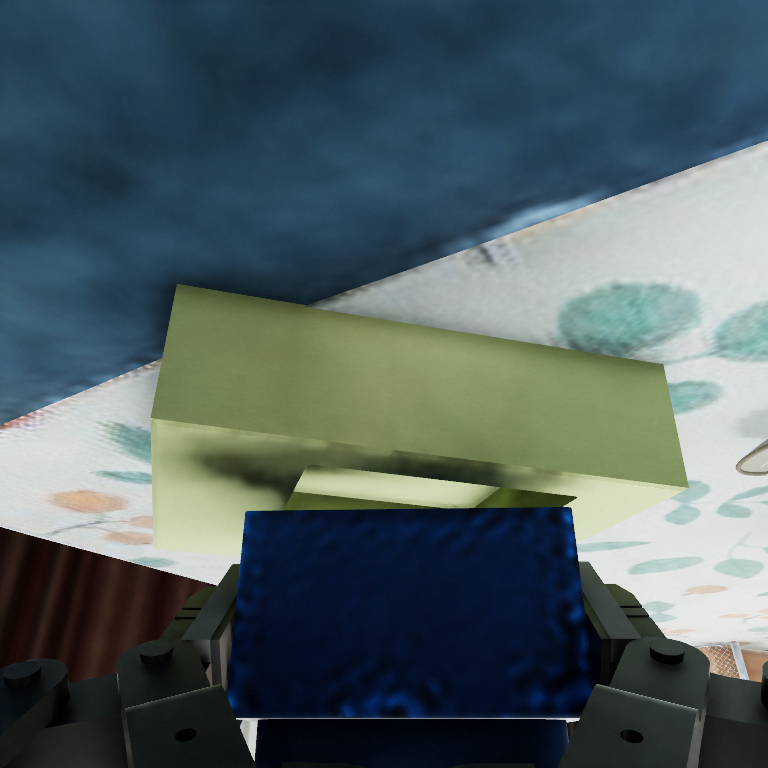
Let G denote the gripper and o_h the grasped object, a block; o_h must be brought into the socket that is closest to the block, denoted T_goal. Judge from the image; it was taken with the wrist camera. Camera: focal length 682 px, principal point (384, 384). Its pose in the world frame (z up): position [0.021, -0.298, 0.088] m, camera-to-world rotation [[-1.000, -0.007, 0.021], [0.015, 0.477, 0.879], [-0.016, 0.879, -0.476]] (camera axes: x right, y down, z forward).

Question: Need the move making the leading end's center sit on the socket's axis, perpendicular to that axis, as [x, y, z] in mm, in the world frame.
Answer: [0.5, 16.6, 0.0]
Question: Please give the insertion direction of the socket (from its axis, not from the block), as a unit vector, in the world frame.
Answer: [0.00, 0.00, -1.00]
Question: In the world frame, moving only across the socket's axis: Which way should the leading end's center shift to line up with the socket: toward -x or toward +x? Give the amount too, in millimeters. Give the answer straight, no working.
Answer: +x, 0.5 mm
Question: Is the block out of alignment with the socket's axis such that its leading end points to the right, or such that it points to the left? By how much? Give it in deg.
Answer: Left, 1°
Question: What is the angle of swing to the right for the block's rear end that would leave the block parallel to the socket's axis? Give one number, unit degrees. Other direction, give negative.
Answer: -1
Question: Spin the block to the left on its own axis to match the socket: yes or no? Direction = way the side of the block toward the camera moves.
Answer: No
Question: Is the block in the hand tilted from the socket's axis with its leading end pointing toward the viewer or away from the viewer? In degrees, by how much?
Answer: Toward, 1°
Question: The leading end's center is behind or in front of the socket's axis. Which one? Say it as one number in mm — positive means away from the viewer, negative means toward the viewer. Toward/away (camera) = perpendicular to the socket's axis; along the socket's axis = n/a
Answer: -16.5
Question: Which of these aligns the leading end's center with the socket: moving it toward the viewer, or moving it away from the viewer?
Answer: Away
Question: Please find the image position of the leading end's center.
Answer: (408, 550)
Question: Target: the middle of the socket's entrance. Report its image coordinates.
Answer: (405, 522)
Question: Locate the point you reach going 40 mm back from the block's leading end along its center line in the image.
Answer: (411, 744)
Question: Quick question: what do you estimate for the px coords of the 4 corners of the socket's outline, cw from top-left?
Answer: (307, 464), (579, 496), (472, 561), (266, 542)
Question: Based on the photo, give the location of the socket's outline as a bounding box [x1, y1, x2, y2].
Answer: [266, 464, 579, 561]
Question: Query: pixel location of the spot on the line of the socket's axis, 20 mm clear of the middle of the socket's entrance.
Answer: (405, 600)
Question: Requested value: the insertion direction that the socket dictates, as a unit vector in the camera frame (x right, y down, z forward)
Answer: [0.02, -0.88, 0.48]
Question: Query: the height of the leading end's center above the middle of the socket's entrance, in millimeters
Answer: 11.8 mm
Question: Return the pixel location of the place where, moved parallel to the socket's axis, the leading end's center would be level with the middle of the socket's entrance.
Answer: (408, 501)
